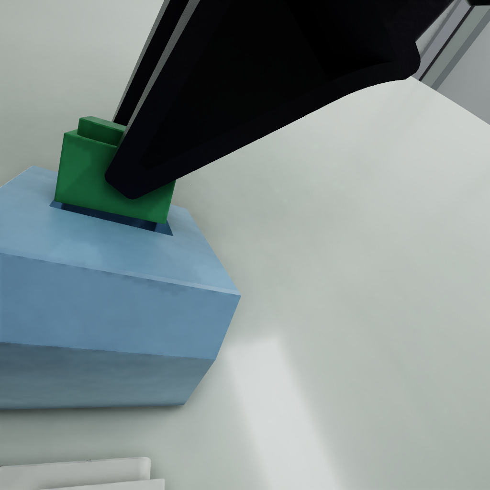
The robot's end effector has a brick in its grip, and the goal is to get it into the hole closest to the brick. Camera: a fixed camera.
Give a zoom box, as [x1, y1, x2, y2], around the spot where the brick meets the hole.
[0, 100, 220, 320]
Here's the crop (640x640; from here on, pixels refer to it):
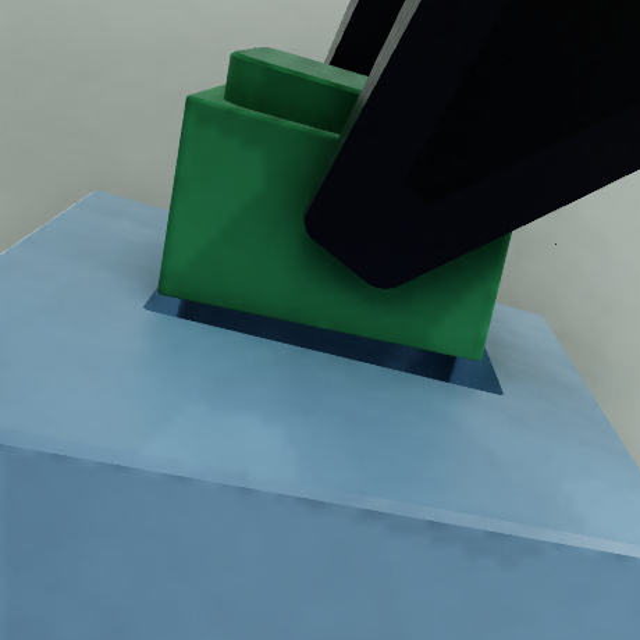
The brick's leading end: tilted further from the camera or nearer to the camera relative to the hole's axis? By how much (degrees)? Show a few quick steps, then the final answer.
Leading end at (339, 292)
10 mm back along its center line: (355, 209)
If it were straight, that would be at (360, 210)
The difference has a component of 0.2 px nearer to the camera
At about 1.46 px/mm, that's 0.2 / 1.46 = 0.1 mm
Its back end leans asin(0.1 / 10) = 1° that way, so its leading end points further from the camera
=> further, 1 degree
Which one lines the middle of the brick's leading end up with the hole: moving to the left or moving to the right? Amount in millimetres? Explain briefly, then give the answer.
Leading end at (339, 292), hole at (339, 309)
Gap along the axis ≈ 1.6 mm
Pushed straight in, it lands at (335, 304)
Its miss has a component of 4.7 px to the left
Scale that way ≈ 9.23 px/mm
Offset = 4.7 / 9.23 = 0.5 mm
=> right, 0.5 mm
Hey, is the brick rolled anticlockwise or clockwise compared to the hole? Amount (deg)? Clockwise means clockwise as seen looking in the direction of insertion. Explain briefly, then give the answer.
Across its leading end, its midline runs from (189, 259) to (474, 322)
Matched to the hole, that would run from (188, 260) to (473, 320)
So it's rolled about 3° clockwise
=> clockwise, 3 degrees
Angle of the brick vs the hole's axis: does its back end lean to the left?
yes
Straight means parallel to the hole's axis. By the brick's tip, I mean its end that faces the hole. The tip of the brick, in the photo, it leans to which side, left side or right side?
right
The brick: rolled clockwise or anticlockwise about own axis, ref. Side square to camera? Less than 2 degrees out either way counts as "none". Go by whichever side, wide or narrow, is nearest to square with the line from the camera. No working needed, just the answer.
none
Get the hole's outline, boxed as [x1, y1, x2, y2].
[141, 234, 504, 396]
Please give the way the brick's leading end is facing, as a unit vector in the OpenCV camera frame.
[-0.30, 0.91, 0.28]
